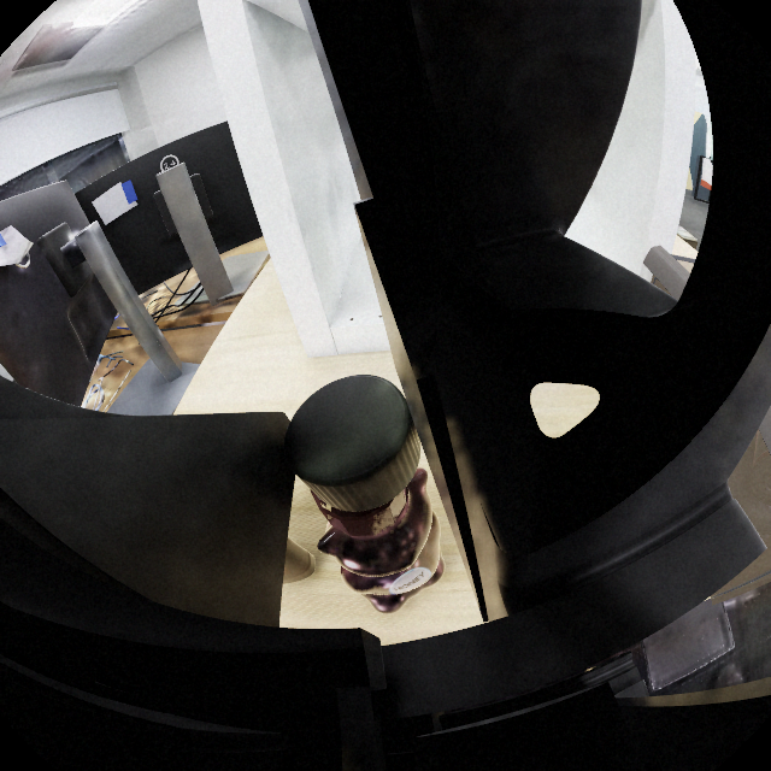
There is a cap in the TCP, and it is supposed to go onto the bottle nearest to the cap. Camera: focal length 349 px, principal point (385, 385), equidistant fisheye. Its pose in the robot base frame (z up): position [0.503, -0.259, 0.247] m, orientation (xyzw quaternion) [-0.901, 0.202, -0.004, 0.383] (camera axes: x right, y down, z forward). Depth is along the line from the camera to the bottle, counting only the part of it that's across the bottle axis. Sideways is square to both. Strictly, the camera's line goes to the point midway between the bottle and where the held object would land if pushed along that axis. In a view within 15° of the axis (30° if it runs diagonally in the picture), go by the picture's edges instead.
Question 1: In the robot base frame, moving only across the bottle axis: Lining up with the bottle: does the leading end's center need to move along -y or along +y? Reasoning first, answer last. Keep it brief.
Move right ≈ -5.3 mm, along [1.00, -0.01, 0.00]
Move farther from the camera ≈ 2.0 mm, along [0.01, 1.00, 0.00]
y: -5.3 × -0.01 + 2.0 × 1.0 = 2.1 mm
=> +y
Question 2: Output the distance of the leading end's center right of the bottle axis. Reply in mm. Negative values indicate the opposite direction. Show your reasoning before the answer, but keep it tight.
Leading end at (362, 455), bottle at (354, 477)
Gap along the axis ≈ 14.2 mm
Pushed straight on, it lands at (370, 476)
Its miss has a component of 14.8 px right
Scale that way ≈ 2.81 px/mm
Offset = 14.8 / 2.81 = 5.3 mm
=> 5.3
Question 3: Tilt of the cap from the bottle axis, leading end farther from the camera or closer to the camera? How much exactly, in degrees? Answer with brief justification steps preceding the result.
If it were straight, the cap would be seen about 35° from end-on
It's seen about 32° from end-on
Its upper end leans 35 - 32 = 3° closer to the camera, so its leading end points farther from the camera
=> 3° farther
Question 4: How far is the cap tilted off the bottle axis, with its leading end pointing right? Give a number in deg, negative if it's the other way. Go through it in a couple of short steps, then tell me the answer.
Leading end at (362, 455)
20 mm back along its center line: (340, 422)
If it were straight, that would be at (348, 416)
The difference has a component of 9.5 px left
At about 3.61 px/mm, that's 9.5 / 3.61 = 2.6 mm
Its upper end leans asin(2.6 / 20) = 7° that way, so its leading end points right
=> 7
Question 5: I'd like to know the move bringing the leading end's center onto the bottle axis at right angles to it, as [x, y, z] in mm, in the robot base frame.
[-5.3, 2.0, 0.0]
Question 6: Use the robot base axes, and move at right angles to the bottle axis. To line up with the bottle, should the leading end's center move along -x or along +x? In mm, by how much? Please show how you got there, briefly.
Move right ≈ -5.3 mm, along [1.00, -0.01, 0.00]
Move farther from the camera ≈ 2.0 mm, along [0.01, 1.00, 0.00]
x: -5.3 × 1.0 + 2.0 × 0.01 = -5.3 mm
=> 5.3 mm -x
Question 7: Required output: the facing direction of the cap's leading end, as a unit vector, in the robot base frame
[0.13, 0.05, -0.99]
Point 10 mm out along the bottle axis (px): (348, 463)
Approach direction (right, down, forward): [0.15, 0.69, 0.71]
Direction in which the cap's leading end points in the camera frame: [0.25, 0.60, 0.76]
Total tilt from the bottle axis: 8°
